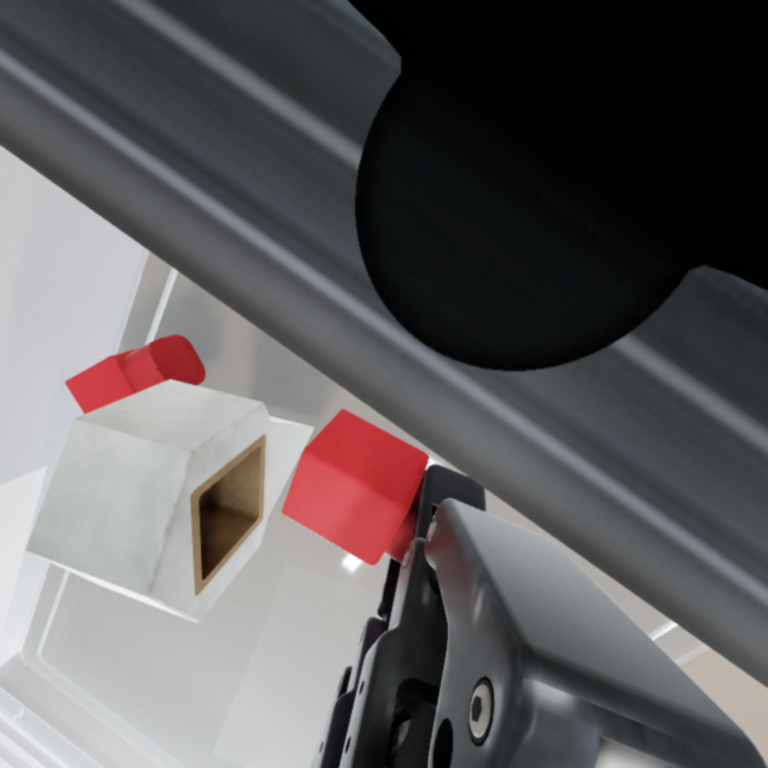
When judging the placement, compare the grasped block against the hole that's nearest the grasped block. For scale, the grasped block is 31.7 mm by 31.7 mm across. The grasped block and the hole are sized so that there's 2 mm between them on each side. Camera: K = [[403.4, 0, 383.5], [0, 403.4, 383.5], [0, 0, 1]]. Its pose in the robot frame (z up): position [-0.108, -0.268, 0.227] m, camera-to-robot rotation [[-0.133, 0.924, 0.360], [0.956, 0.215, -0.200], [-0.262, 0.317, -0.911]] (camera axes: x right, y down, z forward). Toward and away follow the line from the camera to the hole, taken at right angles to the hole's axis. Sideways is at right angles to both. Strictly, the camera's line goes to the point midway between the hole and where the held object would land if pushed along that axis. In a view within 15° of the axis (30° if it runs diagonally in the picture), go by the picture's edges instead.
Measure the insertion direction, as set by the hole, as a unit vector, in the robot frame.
[0.00, -1.00, 0.00]

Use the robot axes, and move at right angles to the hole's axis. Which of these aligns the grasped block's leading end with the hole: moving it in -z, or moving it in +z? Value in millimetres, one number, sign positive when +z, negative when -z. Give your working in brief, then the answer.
Move down in the image ≈ 24.9 mm, along [0.77, 0.00, 0.63]
Move away from the camera ≈ 2.4 mm, along [0.63, 0.00, -0.77]
z: 24.9 × 0.63 + 2.4 × -0.77 = 13.8 mm
So: 13.8

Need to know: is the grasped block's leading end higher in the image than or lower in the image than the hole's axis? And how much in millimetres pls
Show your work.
Leading end at (313, 458), hole at (233, 508)
Gap along the axis ≈ 23.9 mm
Pushed straight in, it lands at (255, 442)
Its miss has a component of 69.8 px up in the image
Scale that way ≈ 2.81 px/mm
Offset = 69.8 / 2.81 = 24.8 mm
So: Higher, 24.8 mm

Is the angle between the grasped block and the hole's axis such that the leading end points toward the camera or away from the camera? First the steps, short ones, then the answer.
If it were straight, the grasped block would be seen about 71° from end-on
It's seen about 79° from end-on
Its back end leans 79 - 71 = 8° away from the camera, so its leading end points toward the camera
So: Toward

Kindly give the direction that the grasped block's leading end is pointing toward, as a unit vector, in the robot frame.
[-0.26, -0.96, -0.03]

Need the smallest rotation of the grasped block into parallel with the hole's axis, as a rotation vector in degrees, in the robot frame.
[-2, 0, 15]

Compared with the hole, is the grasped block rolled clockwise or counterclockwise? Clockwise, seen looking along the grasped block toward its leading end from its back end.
Counterclockwise

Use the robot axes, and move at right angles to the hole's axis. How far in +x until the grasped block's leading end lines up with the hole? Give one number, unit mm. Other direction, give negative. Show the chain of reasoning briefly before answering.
Move down in the image ≈ 24.9 mm, along [0.77, 0.00, 0.63]
Move away from the camera ≈ 2.4 mm, along [0.63, 0.00, -0.77]
x: 24.9 × 0.77 + 2.4 × 0.63 = 20.7 mm
So: 20.7

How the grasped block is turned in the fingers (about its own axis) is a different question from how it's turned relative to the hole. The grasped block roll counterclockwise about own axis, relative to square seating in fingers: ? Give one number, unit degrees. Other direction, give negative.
0

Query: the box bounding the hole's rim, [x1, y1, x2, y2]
[198, 444, 260, 582]

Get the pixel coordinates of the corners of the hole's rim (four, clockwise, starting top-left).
(198, 496), (260, 444), (258, 517), (202, 582)

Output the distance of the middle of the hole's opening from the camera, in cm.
16.5 cm

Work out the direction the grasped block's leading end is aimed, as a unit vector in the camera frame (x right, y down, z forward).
[-0.88, -0.46, 0.12]
